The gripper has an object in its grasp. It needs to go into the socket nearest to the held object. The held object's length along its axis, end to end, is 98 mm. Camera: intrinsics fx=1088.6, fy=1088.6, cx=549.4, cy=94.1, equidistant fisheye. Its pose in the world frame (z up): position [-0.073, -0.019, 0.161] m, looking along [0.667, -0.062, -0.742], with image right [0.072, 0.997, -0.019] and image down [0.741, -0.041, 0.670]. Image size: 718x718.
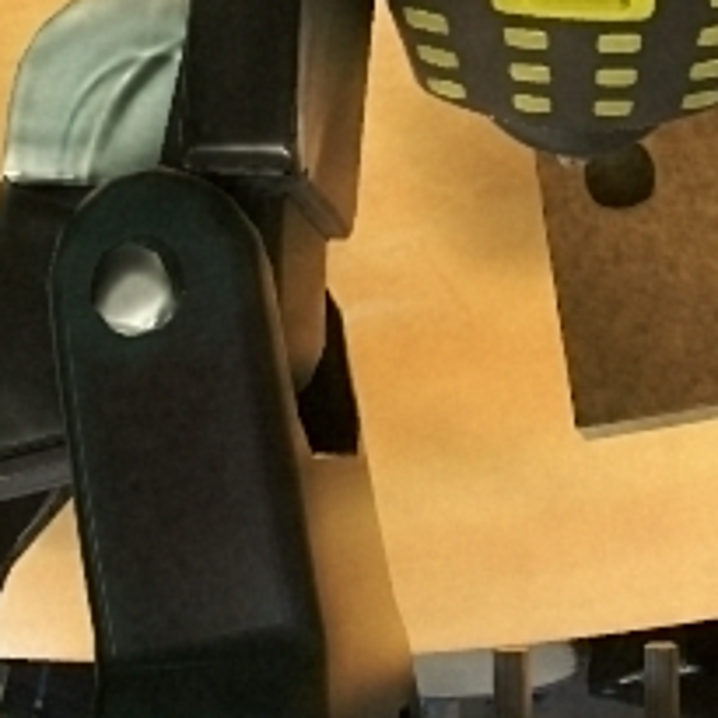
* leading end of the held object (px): [575, 157]
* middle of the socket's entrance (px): [620, 174]
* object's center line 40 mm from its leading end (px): [578, 48]
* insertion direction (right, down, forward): [0.07, 0.36, 0.93]
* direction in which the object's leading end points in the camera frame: [0.01, 0.33, 0.94]
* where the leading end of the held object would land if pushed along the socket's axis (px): [583, 209]
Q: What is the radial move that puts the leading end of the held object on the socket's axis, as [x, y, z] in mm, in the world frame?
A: [-2.5, 6.1, -5.0]
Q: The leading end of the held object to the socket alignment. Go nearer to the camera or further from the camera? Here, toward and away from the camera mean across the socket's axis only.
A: further
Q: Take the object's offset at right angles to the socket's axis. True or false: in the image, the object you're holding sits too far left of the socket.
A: True
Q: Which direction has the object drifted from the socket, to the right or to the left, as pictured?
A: It has drifted to the left.
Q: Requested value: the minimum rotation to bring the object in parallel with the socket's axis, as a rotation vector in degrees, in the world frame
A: [2, -2, 3]
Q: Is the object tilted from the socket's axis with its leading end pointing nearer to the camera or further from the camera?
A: further
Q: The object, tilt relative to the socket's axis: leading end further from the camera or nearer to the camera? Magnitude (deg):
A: further, 2°
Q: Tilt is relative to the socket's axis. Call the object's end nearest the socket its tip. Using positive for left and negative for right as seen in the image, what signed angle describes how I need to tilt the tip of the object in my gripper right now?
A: -3°
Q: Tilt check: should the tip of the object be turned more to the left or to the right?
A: right
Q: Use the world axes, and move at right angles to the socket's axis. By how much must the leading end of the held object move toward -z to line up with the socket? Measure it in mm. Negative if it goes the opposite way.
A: 5.0
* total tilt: 4°
